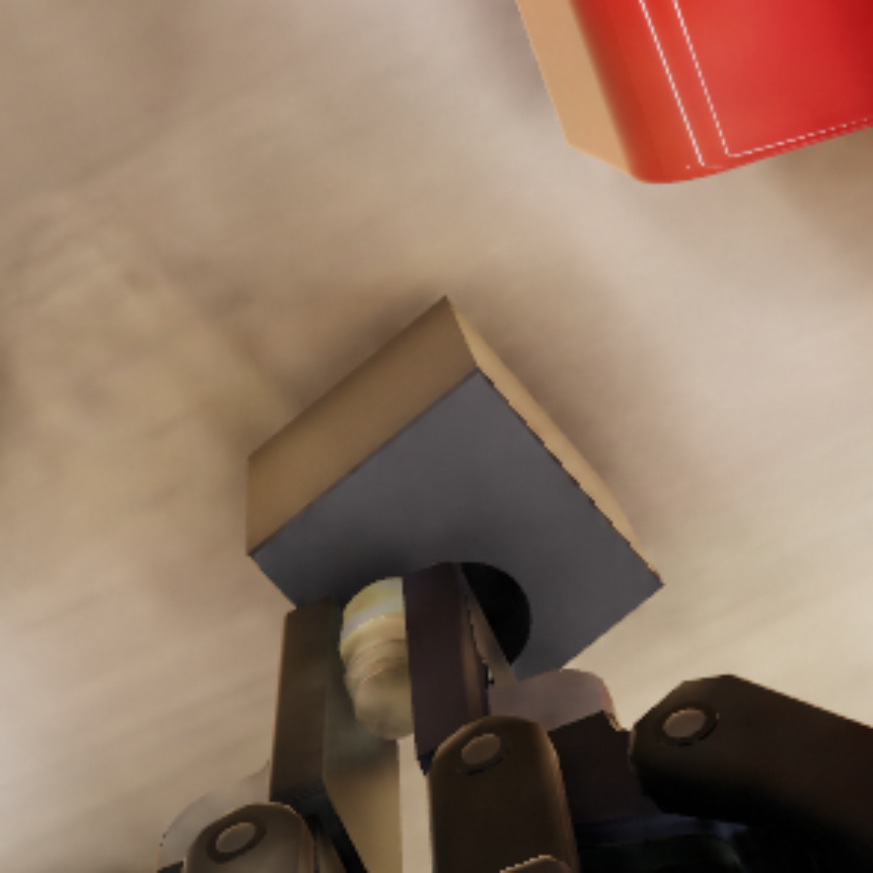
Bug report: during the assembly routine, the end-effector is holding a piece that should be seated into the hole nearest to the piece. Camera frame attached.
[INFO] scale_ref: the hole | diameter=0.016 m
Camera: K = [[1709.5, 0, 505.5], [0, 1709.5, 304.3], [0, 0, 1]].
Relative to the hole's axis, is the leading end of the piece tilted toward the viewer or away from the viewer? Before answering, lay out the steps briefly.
Leading end at (398, 627)
20 mm back along its center line: (392, 702)
If it were straight, that would be at (412, 704)
The difference has a component of 6.7 px toward the viewer
At about 8.35 px/mm, that's 6.7 / 8.35 = 0.8 mm
Its back end leans asin(0.8 / 20) = 2° that way, so its leading end points away from the viewer
=> away
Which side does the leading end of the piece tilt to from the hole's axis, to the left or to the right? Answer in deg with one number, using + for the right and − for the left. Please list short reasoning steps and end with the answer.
Leading end at (398, 627)
20 mm back along its center line: (392, 702)
If it were straight, that would be at (412, 704)
The difference has a component of 18.9 px to the left
At about 9.25 px/mm, that's 18.9 / 9.25 = 2.0 mm
Its back end leans asin(2.0 / 20) = 6° that way, so its leading end points to the right
=> 6
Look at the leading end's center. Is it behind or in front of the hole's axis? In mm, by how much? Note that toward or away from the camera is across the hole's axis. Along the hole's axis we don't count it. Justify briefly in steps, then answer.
Leading end at (398, 627), hole at (466, 623)
Gap along the axis ≈ 1.6 mm
Pushed straight in, it lands at (396, 621)
Its miss has a component of 18.7 px toward the viewer
Scale that way ≈ 7.57 px/mm
Offset = 18.7 / 7.57 = 2.5 mm
=> in front, 2.5 mm
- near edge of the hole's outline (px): (452, 563)
